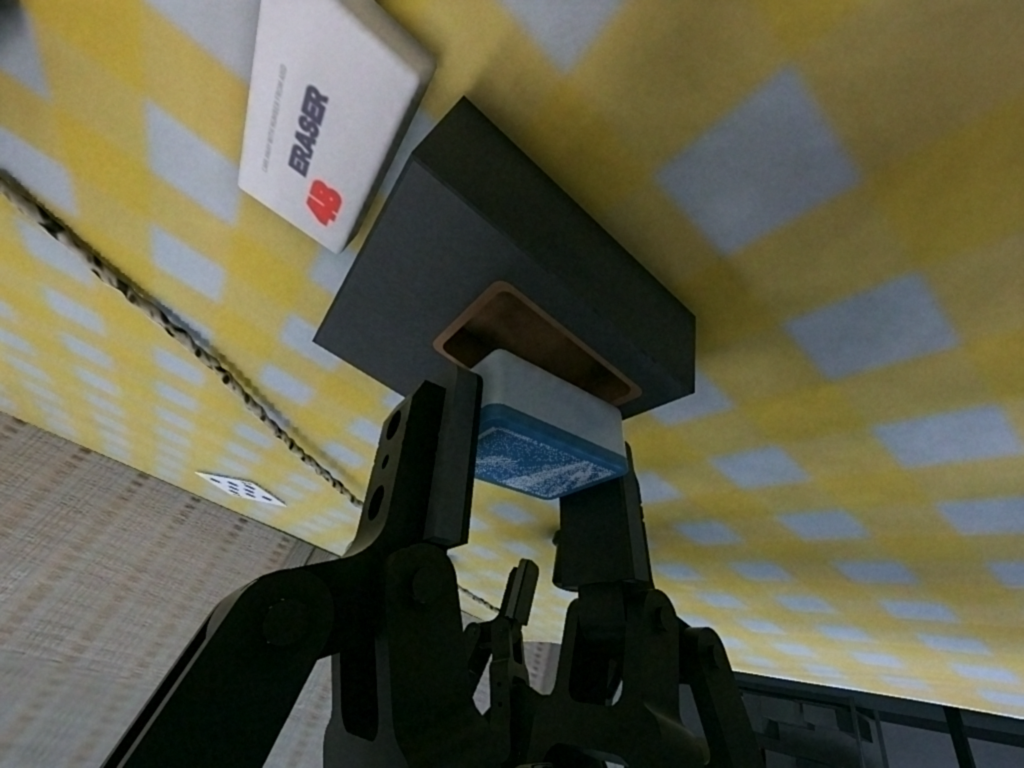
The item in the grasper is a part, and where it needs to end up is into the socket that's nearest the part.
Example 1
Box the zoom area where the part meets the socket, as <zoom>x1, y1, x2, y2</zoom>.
<zoom>370, 120, 740, 490</zoom>
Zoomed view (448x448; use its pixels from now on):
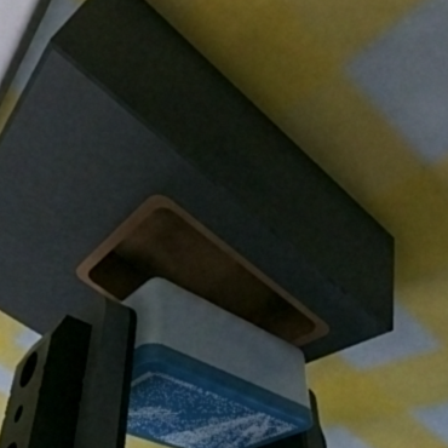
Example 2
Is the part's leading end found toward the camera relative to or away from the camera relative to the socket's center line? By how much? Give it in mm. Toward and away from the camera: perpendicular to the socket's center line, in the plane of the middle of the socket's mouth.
away, 6.9 mm
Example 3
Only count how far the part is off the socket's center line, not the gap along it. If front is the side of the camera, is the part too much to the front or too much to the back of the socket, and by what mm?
Too much to the back, 6.9 mm.
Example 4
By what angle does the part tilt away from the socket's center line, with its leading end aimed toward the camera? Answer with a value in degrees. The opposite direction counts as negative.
1
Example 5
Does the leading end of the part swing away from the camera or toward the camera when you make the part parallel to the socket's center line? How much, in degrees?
away, 1°
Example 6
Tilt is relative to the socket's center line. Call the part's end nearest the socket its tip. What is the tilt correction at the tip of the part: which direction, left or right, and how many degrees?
Right, 14°
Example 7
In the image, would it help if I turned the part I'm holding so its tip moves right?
Yes
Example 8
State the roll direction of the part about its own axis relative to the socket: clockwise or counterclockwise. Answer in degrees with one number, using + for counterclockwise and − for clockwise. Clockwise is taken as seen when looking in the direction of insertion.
-2
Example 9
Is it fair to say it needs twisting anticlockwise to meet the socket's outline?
Yes
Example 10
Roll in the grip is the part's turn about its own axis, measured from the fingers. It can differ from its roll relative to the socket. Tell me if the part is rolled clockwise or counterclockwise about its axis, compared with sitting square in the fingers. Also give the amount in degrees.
0°
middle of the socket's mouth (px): (198, 300)
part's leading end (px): (190, 341)
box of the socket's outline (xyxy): [83, 202, 321, 370]
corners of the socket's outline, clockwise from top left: (83, 275), (162, 202), (321, 327), (223, 370)
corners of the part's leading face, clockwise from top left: (74, 335), (155, 268), (306, 347), (215, 391)
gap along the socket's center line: 6.1 mm
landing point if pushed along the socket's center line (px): (197, 320)
